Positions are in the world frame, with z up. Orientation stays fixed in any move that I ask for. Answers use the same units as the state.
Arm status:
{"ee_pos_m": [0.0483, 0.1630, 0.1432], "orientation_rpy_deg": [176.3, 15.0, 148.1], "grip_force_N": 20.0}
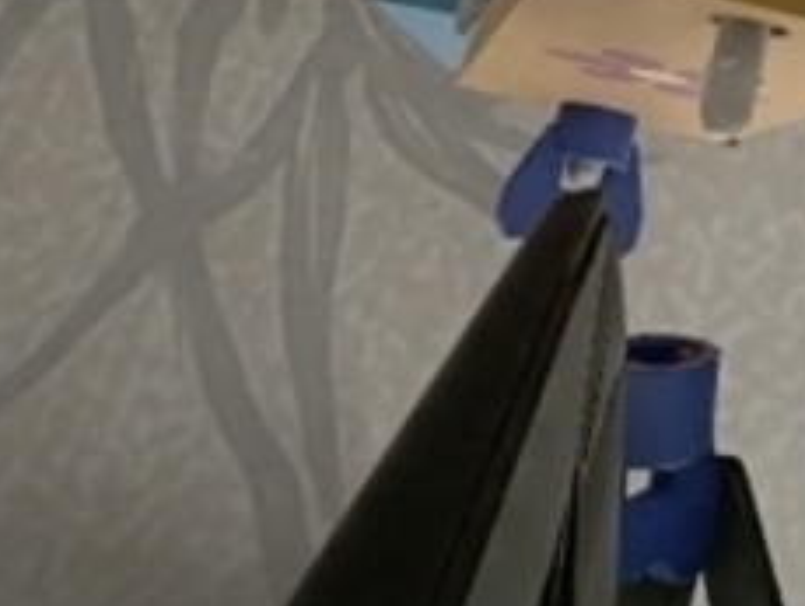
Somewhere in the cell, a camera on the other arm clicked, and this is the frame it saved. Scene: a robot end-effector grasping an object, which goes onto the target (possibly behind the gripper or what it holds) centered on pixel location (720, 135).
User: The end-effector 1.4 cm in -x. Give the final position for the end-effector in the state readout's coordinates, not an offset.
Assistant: [0.0343, 0.1630, 0.1432]
